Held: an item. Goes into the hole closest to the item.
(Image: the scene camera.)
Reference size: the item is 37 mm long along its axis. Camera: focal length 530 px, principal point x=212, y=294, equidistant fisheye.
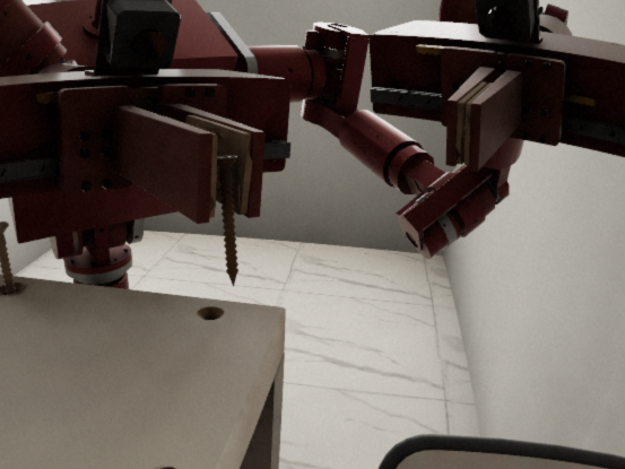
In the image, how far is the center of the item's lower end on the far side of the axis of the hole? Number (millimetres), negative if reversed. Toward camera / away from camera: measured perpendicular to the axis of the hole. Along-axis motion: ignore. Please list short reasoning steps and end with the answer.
Leading end at x=233, y=287, hole at x=210, y=313
Gap along the axis ≈ 5.1 mm
Pushed straight in, it lands at x=233, y=303
Its miss has a component of 9.4 px to the far side
Scale that way ≈ 1.69 px/mm
Offset = 9.4 / 1.69 = 5.6 mm
Answer: +5.6
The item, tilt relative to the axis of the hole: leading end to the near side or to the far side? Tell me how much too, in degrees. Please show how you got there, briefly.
If it were straight, the item would be seen about 64° from end-on
It's seen about 70° from end-on
Its rear end leans 70 - 64 = 6° to the far side, so its leading end points to the near side
Answer: Near side, 6°
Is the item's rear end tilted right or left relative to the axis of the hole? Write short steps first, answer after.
Leading end at x=233, y=287
30 mm back along its center line: x=225, y=181
If it were straight, that would be at x=231, y=183
The difference has a component of 5.3 px left
At about 3.81 px/mm, that's 5.3 / 3.81 = 1.4 mm
Its rear end leans asin(1.4 / 30) = 3° that way, so its leading end points right
Answer: Left
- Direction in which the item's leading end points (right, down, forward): [0.08, 0.93, 0.35]
